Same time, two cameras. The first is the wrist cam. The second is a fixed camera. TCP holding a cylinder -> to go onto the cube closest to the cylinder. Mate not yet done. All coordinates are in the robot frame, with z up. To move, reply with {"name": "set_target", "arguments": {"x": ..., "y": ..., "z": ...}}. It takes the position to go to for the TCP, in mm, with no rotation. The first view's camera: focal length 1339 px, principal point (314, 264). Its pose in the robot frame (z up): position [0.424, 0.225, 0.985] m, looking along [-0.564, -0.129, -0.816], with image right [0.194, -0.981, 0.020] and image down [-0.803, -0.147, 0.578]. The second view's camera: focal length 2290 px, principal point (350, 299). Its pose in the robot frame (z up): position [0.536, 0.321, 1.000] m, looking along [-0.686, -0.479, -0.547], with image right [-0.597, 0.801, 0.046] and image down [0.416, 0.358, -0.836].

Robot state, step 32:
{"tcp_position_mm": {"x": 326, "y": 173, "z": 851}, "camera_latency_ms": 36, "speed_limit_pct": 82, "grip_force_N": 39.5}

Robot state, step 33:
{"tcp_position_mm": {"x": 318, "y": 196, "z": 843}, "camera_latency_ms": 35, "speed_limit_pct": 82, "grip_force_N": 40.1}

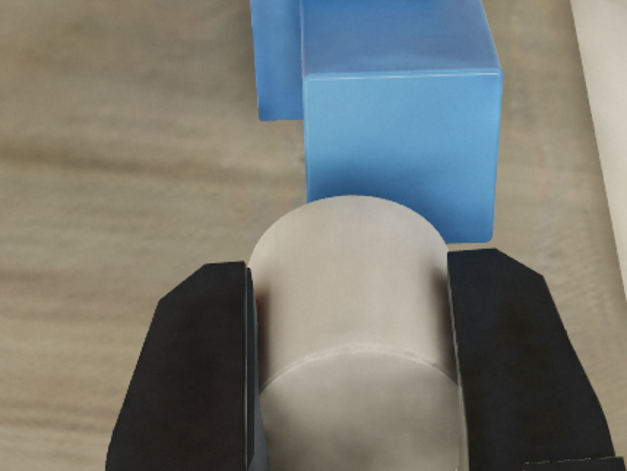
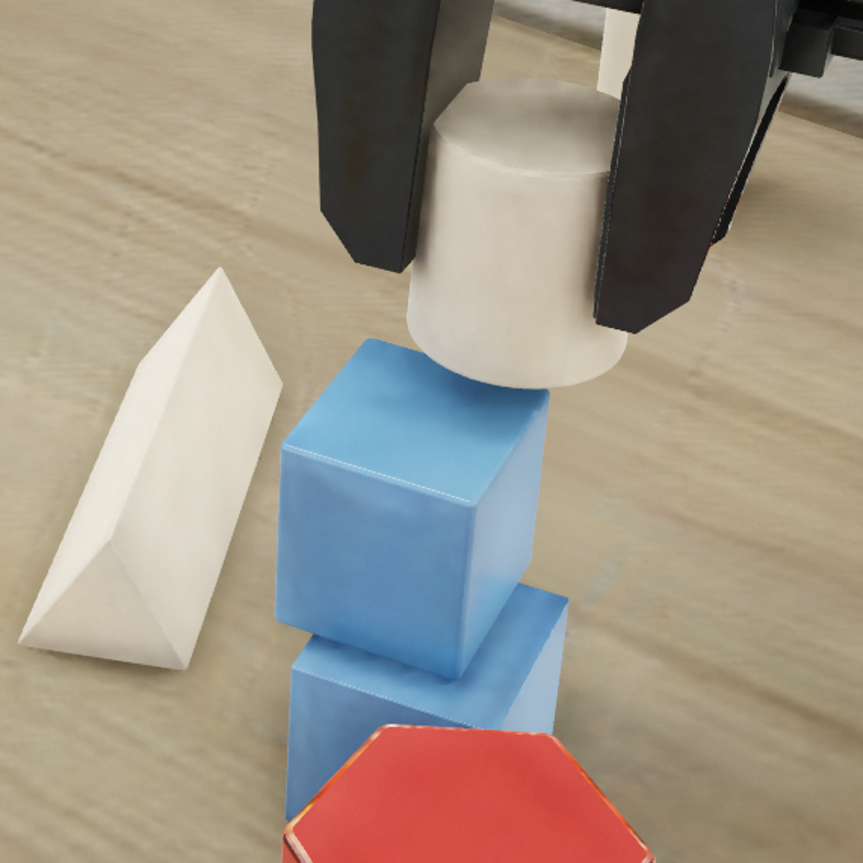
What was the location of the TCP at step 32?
{"x": 326, "y": 173, "z": 851}
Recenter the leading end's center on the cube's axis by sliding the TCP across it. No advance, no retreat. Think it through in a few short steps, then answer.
Now at {"x": 318, "y": 196, "z": 843}
Move by {"x": 15, "y": -4, "z": 0}
x: 318 + 15 = 333
y: 196 - 4 = 192
z: 843 + 0 = 843
Answer: {"name": "set_target", "arguments": {"x": 333, "y": 192, "z": 843}}
